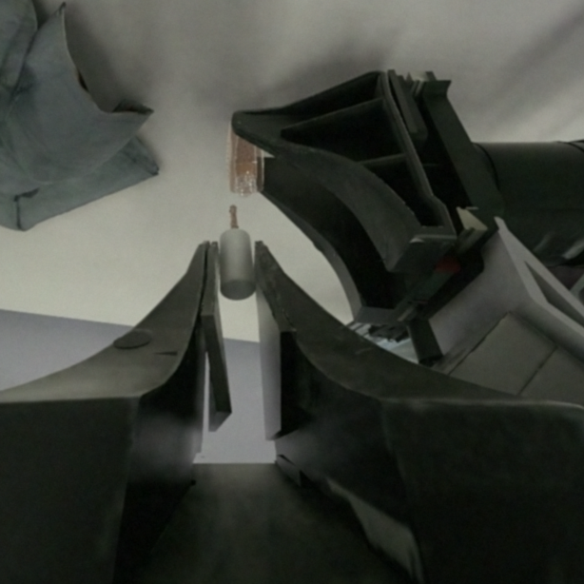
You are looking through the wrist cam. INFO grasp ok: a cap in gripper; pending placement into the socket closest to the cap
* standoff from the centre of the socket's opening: 6.4 mm
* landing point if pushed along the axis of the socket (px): (233, 198)
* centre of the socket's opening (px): (245, 192)
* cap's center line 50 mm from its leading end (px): (237, 282)

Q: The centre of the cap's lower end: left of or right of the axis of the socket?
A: left

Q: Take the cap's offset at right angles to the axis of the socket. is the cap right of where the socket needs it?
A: no
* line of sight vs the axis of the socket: 46°

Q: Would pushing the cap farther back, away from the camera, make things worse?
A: Yes

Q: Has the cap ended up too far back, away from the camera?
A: Yes

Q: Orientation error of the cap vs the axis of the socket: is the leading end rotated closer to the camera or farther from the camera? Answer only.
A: farther

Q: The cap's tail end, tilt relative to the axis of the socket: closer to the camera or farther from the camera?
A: closer

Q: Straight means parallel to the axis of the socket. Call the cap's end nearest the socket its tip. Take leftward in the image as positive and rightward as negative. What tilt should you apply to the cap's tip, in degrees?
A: -5°

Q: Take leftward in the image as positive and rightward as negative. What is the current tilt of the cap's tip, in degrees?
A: 5°
